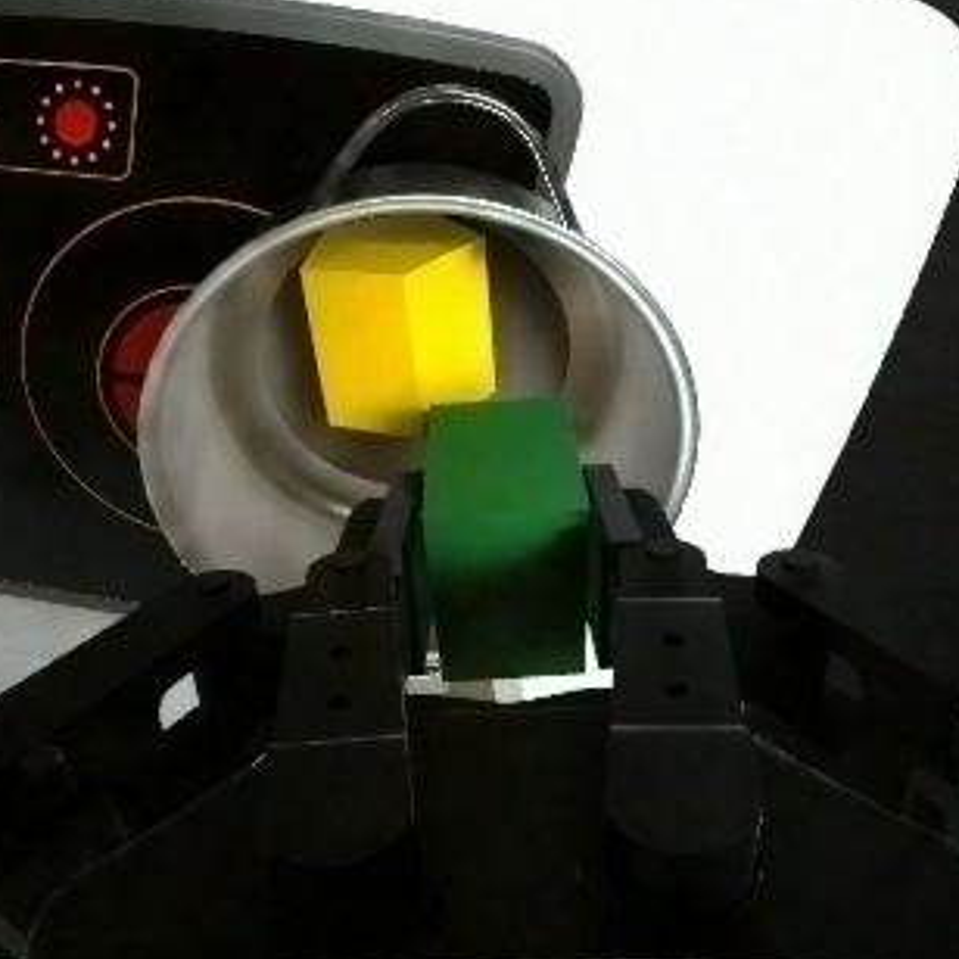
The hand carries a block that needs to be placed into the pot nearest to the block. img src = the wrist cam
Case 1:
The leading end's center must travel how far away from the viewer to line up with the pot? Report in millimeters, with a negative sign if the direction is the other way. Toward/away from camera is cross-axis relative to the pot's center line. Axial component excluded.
1.2
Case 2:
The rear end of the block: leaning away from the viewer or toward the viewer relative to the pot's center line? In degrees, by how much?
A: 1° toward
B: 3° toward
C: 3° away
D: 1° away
B
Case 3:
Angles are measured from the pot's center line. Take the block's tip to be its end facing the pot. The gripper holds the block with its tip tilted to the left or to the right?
The tip is tilted to the right.
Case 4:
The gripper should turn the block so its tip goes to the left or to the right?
So the tip goes to the left.
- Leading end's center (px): [502, 481]
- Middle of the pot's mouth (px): [420, 474]
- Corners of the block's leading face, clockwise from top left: [430, 403], [566, 396], [566, 550], [445, 556]
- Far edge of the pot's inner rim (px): [448, 657]
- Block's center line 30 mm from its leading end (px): [508, 576]
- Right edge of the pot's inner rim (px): [687, 445]
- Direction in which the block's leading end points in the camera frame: [-0.06, -0.50, 0.86]
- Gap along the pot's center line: 7.2 mm
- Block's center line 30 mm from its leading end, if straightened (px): [520, 581]
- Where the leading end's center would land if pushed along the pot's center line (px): [498, 461]
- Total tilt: 5°
